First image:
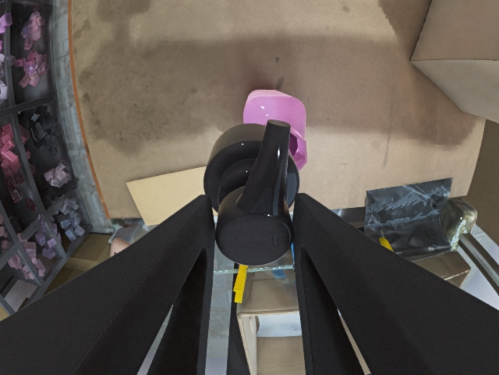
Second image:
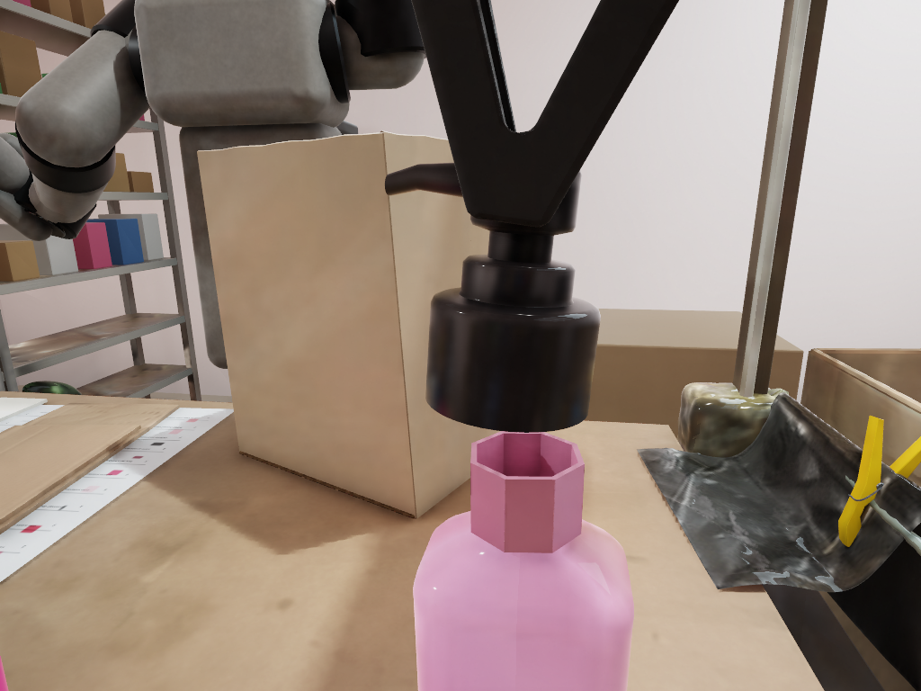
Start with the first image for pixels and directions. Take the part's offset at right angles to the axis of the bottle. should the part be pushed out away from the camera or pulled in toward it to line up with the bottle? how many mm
pushed out away from the camera, 7 mm
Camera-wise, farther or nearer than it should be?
Nearer
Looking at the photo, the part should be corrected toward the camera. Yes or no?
No
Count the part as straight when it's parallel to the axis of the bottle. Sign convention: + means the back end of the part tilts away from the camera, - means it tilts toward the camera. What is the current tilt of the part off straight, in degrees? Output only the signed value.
+4.5
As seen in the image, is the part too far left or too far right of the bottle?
Too far left
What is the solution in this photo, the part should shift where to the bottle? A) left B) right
B
